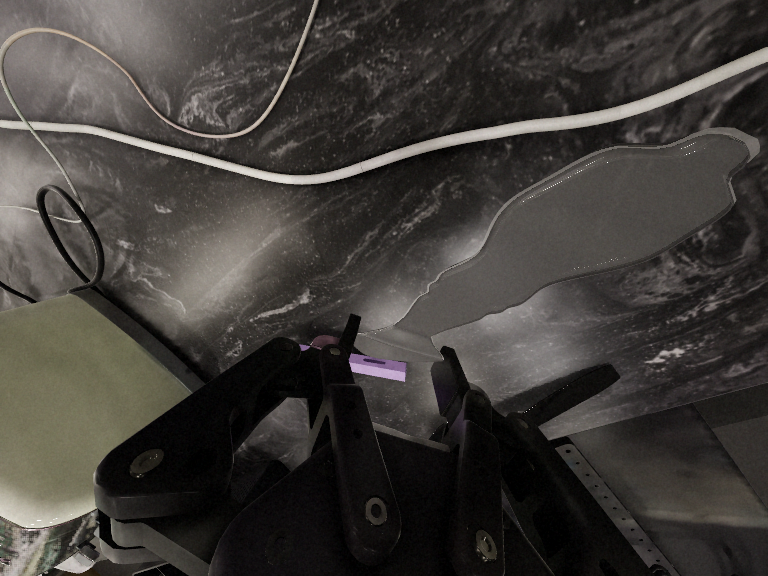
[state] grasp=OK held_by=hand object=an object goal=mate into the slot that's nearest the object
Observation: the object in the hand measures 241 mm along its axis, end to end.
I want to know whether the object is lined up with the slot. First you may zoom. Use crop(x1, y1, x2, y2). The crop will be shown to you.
crop(310, 280, 410, 380)
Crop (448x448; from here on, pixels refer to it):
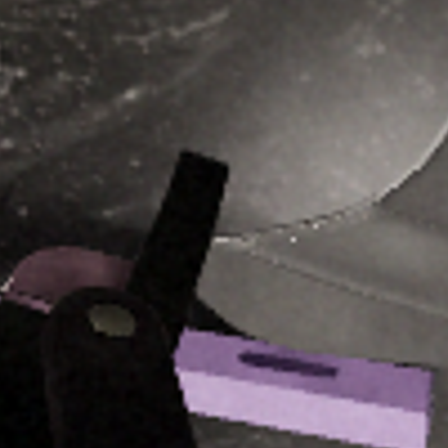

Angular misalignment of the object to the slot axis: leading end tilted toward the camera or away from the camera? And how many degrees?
19 degrees away

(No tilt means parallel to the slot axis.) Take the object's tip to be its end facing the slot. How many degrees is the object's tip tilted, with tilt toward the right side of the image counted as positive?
-11°

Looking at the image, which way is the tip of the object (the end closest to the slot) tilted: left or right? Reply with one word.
left

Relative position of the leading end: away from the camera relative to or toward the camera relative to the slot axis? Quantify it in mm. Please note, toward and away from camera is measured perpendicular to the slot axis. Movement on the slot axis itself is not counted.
4.9 mm away

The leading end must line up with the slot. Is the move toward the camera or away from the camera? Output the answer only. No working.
Toward

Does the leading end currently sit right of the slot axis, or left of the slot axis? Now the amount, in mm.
1.9 mm left

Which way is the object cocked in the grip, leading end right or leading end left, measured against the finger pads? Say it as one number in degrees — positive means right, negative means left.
-1
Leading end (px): [274, 342]
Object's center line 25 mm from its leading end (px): [294, 328]
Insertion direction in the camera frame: [0.05, 0.62, 0.78]
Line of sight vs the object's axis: 12 degrees
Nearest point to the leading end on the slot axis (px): [287, 360]
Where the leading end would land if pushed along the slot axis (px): [275, 347]
